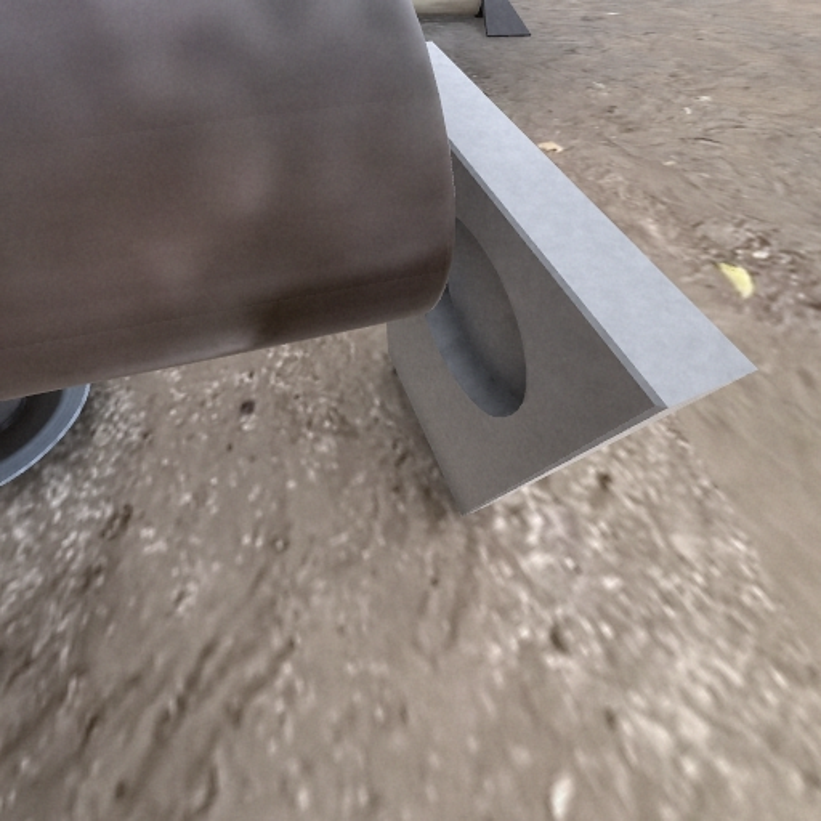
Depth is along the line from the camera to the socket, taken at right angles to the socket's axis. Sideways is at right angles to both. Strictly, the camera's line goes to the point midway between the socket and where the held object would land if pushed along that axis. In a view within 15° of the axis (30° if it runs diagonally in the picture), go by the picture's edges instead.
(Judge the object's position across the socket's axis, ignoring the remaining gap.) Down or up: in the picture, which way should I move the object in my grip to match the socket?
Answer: down
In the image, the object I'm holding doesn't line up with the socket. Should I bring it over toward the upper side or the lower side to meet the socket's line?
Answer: lower
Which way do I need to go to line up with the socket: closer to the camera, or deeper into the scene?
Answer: Deeper into the scene.
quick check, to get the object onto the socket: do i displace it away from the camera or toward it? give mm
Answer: away from the camera, 14.0 mm
